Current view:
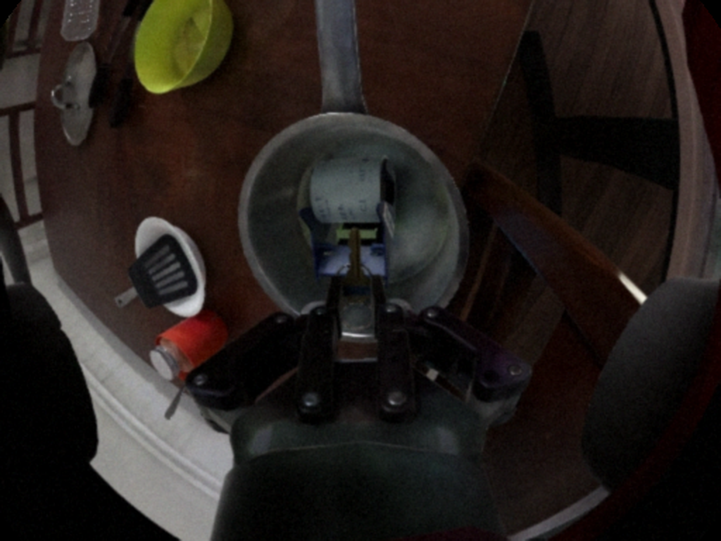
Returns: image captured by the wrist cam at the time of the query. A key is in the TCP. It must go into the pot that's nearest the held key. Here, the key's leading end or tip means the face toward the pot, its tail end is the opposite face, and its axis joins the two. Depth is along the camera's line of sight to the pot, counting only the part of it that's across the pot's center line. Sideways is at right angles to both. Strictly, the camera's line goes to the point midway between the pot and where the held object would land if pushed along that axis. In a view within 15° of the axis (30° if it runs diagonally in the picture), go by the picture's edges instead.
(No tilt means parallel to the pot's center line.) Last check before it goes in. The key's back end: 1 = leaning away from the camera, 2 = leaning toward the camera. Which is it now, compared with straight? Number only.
2
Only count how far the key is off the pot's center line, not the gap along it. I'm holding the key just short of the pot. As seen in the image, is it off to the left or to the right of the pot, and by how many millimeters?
To the right, 28.5 mm
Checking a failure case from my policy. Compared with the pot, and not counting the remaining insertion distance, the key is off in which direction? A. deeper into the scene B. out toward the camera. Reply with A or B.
A
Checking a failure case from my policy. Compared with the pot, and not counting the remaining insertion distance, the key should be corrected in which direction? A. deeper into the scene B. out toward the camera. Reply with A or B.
B
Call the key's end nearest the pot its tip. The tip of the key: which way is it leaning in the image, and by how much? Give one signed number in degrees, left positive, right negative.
13°
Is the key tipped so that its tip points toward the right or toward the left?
Its tip points toward the left.
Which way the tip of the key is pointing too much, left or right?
It points too much to the left.
